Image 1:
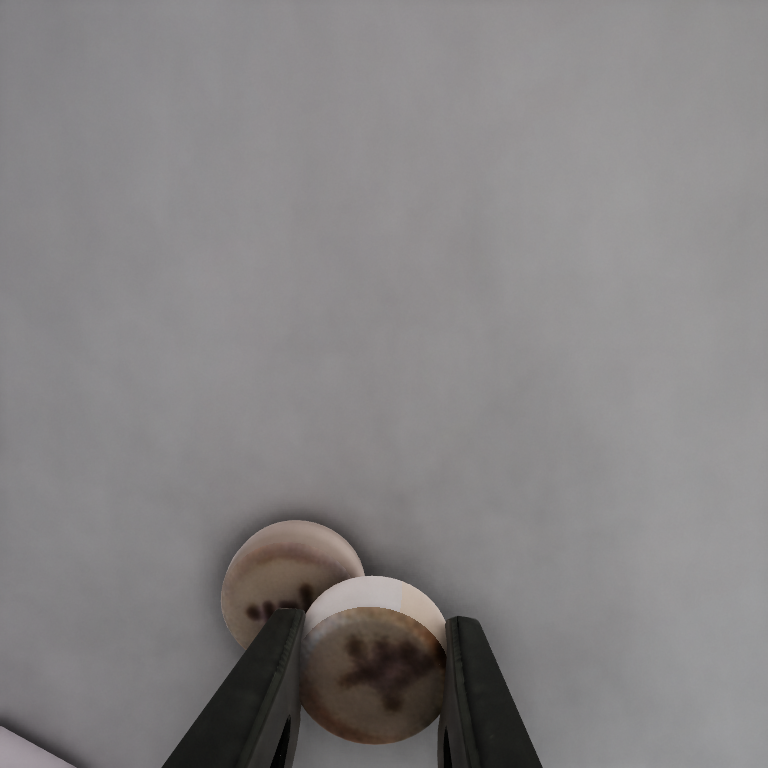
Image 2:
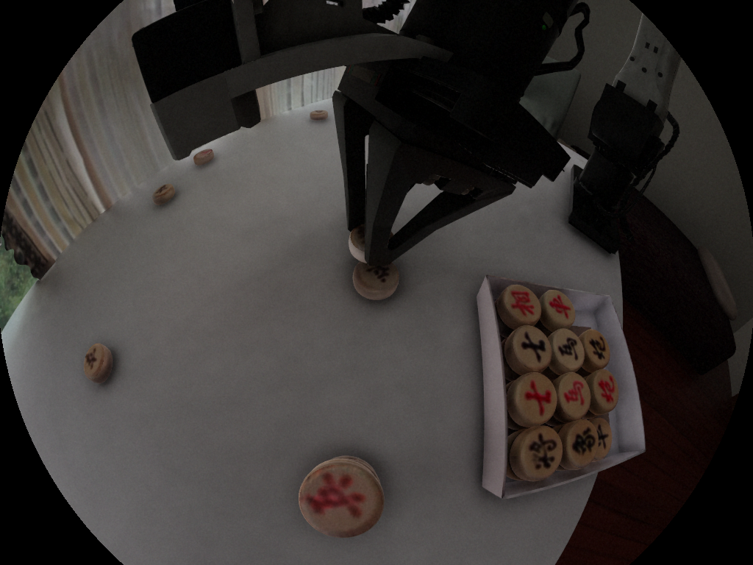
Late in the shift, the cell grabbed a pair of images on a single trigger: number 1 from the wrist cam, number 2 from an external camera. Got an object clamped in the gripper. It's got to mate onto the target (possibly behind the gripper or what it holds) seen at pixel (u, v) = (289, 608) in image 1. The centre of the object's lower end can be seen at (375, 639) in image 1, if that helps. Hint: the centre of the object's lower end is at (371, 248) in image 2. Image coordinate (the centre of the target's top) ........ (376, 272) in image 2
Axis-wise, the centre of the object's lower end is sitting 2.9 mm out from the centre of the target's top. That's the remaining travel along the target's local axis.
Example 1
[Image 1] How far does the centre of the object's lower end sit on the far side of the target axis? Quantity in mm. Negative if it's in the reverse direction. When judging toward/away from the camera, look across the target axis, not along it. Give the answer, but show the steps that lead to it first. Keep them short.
Image 1: leading end at (375, 639), target at (289, 608)
Image 2: leading end at (371, 248), target at (376, 272)
Let g be the gap along the axis, d the offset away from image 1's camera, and s the offset to the right in image 1
s ≈ 15.9 mm
In image 1 it looks 0.4 mm out along the axis: 0.56 g + 0.82 d - 0.11 s = 0.4
In image 2 it looks -4.9 mm across the axis (right is positive): 0.94 d - 0.34 s = -4.9
Solving: g = 3.0 mm, d = 0.5 mm
Answer: 0.5
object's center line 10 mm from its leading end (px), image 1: (371, 680)
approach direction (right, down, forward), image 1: [0.04, -0.19, 0.98]
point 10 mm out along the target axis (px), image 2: (377, 260)
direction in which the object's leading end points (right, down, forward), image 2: [-0.09, 0.59, 0.81]
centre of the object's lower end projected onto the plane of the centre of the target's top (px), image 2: (370, 251)
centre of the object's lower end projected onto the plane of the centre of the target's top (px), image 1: (375, 629)
